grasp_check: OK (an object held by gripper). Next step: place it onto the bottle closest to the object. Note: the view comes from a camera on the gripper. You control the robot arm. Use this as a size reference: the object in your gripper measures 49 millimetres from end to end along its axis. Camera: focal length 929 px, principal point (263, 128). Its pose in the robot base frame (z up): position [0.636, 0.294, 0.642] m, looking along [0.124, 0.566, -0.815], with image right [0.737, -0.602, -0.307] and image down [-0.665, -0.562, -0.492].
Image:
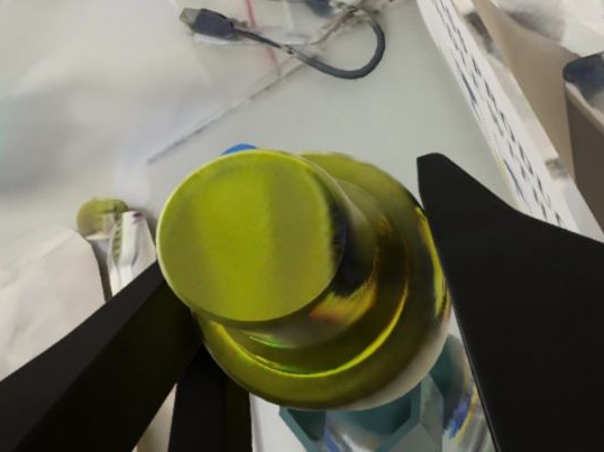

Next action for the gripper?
Swing the object's top 3.6° left and 14.6° up in the image, pivoting on its leading end. Move the object 5.5 mm left and 4.7 mm down in the image. Then push it straight on.

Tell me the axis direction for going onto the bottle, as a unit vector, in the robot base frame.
[0.00, 0.00, -1.00]

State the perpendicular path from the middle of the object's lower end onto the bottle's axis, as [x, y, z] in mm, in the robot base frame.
[-7.2, -0.1, 0.0]

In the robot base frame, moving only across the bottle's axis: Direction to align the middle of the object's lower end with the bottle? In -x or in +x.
-x

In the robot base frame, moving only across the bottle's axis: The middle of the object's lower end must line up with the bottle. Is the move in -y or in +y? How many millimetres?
-y, 0.1 mm
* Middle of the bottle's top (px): (350, 388)
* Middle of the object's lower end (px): (342, 297)
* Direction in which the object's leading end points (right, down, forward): [0.24, 0.27, 0.93]
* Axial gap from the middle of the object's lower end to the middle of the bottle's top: 26.3 mm
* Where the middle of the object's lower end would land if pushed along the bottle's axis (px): (383, 355)
